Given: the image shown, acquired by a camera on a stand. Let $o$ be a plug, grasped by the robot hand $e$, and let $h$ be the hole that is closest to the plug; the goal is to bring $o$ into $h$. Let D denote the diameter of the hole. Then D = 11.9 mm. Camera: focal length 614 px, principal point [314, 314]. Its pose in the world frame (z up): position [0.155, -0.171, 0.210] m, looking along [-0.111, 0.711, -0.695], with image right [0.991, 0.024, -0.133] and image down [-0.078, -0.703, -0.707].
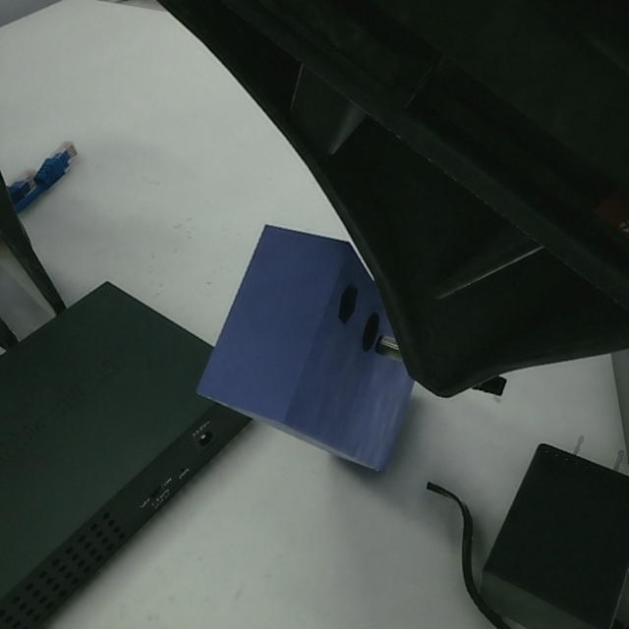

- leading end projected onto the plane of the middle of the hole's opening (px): [367, 340]
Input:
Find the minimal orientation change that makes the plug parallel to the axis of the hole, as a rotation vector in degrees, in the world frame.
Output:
[-3, -5, 0]
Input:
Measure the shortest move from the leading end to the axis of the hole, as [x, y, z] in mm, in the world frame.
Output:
[1.2, 2.6, 0.6]
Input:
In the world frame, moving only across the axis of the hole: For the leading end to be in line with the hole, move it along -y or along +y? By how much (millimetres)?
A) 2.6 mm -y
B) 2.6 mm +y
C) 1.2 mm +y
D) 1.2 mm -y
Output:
B
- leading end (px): [378, 343]
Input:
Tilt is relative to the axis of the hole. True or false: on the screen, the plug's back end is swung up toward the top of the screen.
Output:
False
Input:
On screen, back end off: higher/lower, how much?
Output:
Lower, 4°
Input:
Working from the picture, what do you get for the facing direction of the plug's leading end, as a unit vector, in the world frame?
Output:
[-0.89, 0.44, 0.10]
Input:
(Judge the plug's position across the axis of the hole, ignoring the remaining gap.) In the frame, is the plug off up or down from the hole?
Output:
down
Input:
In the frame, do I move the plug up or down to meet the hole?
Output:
up
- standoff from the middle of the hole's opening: 3.5 mm
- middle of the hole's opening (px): [370, 331]
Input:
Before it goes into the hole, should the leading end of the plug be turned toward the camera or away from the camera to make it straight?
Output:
away
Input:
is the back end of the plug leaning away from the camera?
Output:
yes
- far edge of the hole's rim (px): [377, 333]
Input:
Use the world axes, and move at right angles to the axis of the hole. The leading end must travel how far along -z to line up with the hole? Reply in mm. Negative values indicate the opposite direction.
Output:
-0.6
